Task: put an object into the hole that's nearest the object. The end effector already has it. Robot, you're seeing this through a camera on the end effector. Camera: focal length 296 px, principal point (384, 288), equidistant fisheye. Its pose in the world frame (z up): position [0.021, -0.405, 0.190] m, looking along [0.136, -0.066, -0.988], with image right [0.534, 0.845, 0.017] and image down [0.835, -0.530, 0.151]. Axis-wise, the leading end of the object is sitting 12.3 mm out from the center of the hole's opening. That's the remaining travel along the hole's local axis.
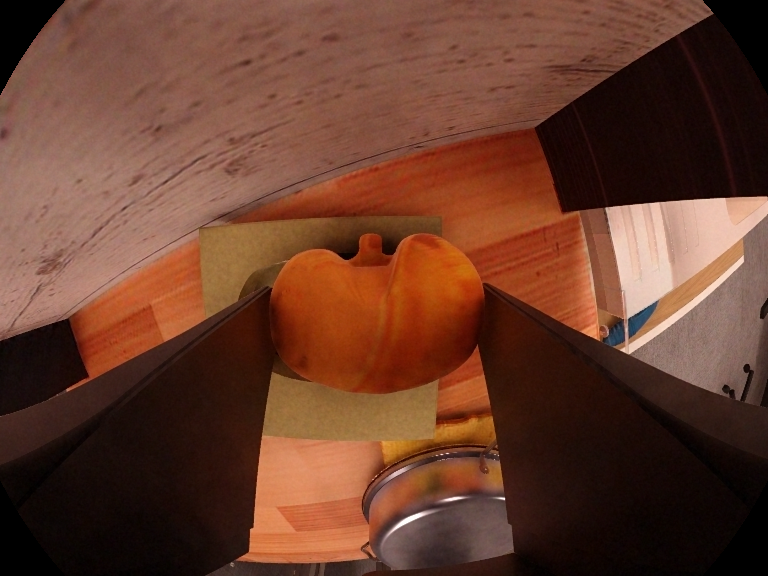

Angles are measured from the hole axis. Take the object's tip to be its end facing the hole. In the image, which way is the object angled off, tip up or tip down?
Tip up
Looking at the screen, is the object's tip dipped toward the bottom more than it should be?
No
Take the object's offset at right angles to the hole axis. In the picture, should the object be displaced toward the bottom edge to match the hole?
Yes
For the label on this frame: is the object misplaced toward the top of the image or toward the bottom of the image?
Top
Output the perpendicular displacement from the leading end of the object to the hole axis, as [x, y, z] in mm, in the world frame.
[-5.6, -22.3, 0.0]
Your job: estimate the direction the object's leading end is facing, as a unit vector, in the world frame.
[-0.04, 0.01, -1.00]
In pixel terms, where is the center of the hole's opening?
(317, 322)
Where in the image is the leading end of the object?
(376, 310)
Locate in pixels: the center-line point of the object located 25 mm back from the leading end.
(376, 339)
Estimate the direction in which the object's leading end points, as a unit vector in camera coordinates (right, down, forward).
[-0.03, -0.19, 0.98]
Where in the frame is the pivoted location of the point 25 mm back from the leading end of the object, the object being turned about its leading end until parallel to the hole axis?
(375, 334)
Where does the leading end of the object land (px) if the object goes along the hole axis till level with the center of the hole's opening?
(376, 302)
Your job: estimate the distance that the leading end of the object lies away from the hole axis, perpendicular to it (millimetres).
23.0 mm
